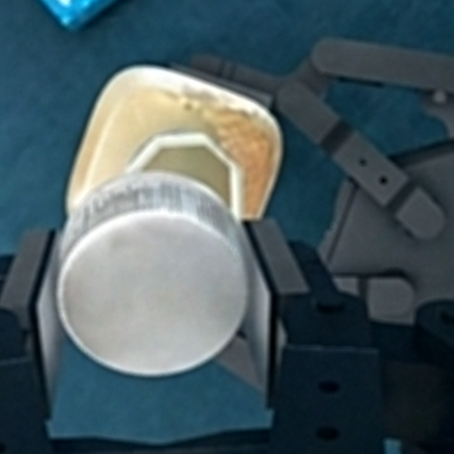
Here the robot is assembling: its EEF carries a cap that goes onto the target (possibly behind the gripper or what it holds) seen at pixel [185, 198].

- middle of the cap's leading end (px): (151, 255)
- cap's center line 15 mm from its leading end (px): (152, 292)
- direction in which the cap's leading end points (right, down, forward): [0.00, -0.43, 0.90]
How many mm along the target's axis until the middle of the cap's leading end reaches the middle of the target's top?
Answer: Unclear from nearly end-on: about 34 to 55 mm. A look from the side would help.
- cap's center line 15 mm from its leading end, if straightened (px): (153, 274)
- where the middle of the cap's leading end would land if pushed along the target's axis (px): (147, 219)
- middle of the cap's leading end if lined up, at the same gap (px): (198, 228)
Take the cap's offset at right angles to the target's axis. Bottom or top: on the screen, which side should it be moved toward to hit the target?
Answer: top
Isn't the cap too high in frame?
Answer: No
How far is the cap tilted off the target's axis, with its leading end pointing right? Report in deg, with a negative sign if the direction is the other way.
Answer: 0
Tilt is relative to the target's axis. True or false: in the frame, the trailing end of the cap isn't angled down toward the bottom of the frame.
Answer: False
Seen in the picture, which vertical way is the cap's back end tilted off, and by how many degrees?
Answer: Down, 14°
